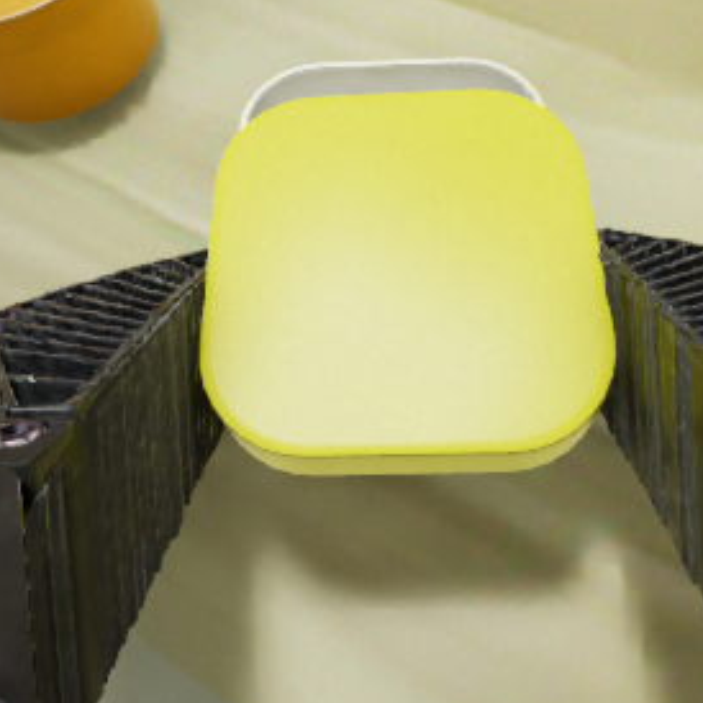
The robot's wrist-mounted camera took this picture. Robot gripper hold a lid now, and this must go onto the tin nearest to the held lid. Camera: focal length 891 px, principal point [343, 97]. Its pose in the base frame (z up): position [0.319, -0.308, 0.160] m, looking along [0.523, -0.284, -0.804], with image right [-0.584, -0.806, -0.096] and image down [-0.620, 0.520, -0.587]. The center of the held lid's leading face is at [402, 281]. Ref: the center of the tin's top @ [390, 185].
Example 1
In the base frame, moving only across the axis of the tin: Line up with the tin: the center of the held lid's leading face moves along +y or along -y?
-y
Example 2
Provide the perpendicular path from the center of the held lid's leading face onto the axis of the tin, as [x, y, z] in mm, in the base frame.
[14.8, -9.1, 0.0]
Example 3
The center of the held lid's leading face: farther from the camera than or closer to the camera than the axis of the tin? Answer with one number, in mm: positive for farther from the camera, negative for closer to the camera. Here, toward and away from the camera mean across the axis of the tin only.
-17.3
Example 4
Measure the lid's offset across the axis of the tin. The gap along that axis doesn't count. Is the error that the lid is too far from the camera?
No
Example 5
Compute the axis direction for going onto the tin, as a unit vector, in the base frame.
[0.00, 0.00, -1.00]
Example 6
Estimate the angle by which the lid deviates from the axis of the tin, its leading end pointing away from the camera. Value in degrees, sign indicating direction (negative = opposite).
1
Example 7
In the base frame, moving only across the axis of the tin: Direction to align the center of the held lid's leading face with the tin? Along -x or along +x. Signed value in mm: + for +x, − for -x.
14.8
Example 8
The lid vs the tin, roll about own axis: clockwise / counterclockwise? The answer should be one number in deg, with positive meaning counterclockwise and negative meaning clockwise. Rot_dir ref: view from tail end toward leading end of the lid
1
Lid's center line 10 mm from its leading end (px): [400, 253]
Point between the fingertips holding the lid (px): [404, 313]
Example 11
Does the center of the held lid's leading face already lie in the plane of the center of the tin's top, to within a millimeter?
Yes
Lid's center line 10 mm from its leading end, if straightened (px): [399, 251]
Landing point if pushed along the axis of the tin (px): [402, 283]
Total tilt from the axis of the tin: 2 deg
